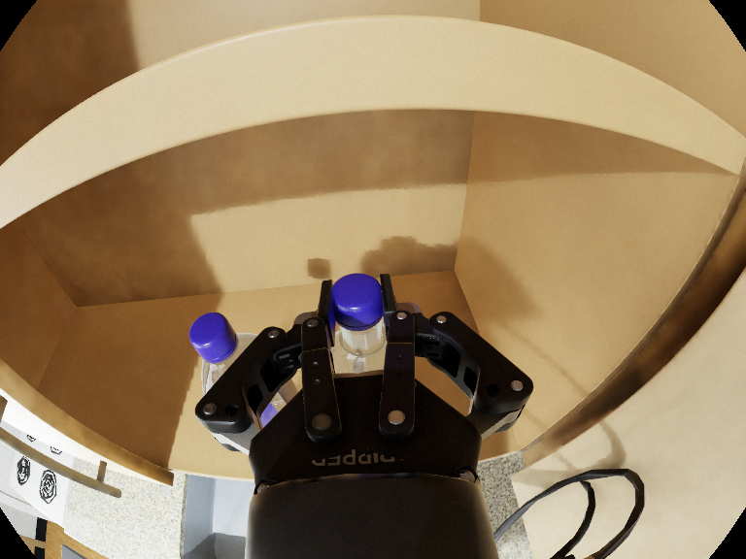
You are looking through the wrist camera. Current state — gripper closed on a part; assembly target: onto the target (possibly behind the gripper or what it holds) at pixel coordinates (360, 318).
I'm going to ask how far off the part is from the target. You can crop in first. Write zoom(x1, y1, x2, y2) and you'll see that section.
zoom(320, 250, 420, 350)
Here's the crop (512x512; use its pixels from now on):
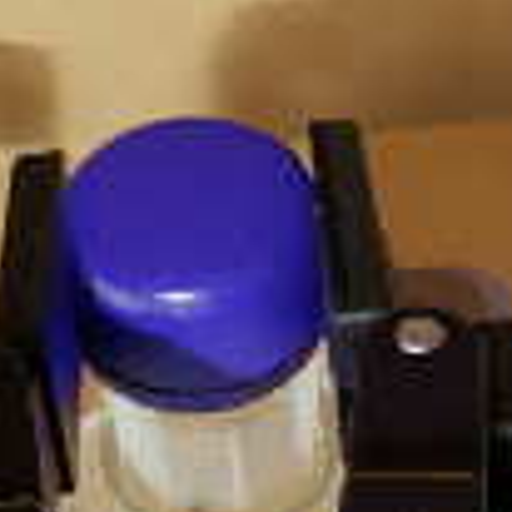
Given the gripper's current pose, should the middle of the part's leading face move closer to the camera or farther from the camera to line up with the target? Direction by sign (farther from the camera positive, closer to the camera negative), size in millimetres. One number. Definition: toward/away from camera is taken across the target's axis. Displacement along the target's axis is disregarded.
-4.5
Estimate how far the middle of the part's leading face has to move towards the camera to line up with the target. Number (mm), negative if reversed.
4.5
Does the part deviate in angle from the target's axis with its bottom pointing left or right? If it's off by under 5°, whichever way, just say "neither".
neither
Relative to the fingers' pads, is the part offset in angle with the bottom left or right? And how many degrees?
0°
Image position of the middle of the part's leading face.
[200, 311]
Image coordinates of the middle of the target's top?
[210, 350]
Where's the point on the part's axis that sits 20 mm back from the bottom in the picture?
[184, 193]
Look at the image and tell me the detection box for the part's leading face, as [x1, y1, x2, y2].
[73, 219, 329, 415]
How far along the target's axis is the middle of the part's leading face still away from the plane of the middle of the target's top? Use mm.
1.9 mm
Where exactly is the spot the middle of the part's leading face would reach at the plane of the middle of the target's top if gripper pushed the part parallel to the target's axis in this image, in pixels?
[201, 321]
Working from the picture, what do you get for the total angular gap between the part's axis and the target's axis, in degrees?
1°
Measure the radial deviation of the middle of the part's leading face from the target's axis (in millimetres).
4.6 mm
